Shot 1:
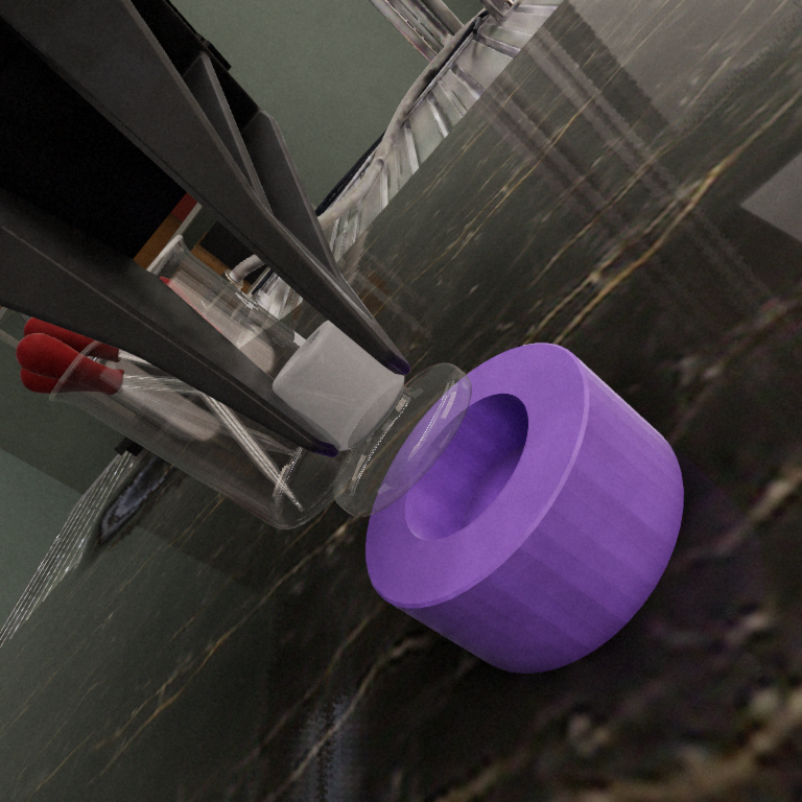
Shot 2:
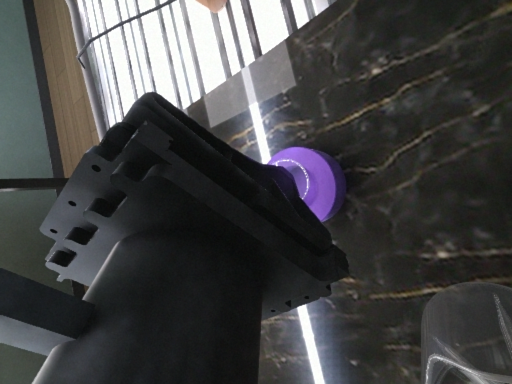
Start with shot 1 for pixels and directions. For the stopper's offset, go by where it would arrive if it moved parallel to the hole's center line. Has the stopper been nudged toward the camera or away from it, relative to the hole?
Toward it

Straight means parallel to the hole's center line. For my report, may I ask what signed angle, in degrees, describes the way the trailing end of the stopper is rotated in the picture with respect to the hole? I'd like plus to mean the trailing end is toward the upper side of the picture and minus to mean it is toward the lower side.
+4°

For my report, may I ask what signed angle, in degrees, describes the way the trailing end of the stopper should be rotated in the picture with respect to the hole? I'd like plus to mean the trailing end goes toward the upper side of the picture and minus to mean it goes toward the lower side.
-4°

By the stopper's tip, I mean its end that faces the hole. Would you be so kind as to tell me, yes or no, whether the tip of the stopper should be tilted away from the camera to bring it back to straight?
Yes

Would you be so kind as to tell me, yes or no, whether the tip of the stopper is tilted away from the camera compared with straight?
No

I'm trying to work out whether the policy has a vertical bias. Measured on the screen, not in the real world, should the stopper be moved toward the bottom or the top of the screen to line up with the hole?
Top

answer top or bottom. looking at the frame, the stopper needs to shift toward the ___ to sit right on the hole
top

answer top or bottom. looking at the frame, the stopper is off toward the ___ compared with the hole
bottom
